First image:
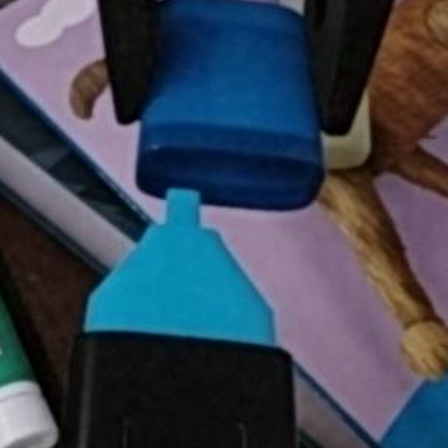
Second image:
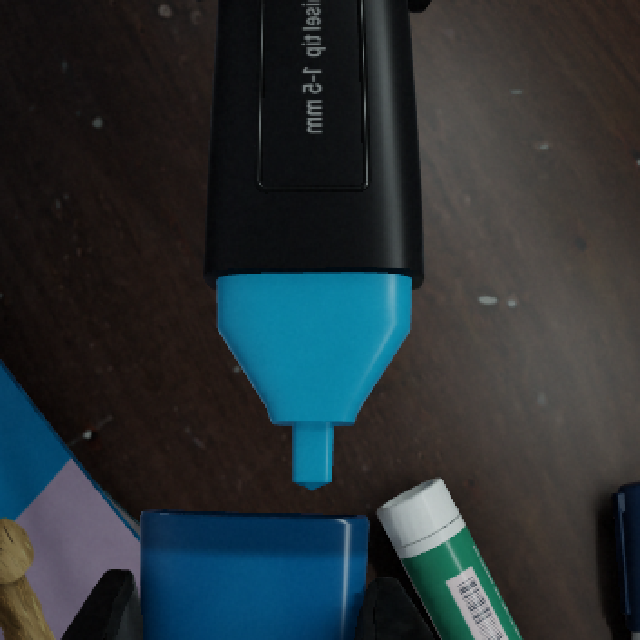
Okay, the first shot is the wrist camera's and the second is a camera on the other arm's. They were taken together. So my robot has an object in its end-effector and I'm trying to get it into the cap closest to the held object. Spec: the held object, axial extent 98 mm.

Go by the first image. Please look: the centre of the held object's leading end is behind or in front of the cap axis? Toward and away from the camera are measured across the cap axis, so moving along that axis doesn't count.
In front
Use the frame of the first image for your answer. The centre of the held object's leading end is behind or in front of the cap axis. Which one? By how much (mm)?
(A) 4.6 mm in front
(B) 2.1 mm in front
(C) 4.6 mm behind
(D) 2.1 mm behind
B
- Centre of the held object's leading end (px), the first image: x=183, y=189
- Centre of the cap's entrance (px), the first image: x=229, y=180
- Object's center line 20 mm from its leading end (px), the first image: x=180, y=319
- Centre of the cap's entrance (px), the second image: x=255, y=515
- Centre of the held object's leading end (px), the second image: x=311, y=490
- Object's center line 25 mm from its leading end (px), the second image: x=314, y=285
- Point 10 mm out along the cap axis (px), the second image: x=257, y=432
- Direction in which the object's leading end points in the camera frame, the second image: [-0.03, 0.96, -0.28]
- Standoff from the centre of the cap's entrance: 3.1 mm
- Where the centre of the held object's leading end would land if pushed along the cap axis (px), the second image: x=311, y=516
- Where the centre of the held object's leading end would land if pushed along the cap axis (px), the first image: x=183, y=171
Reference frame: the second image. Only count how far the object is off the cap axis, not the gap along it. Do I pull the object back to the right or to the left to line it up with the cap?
left
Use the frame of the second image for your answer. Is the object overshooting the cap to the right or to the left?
right
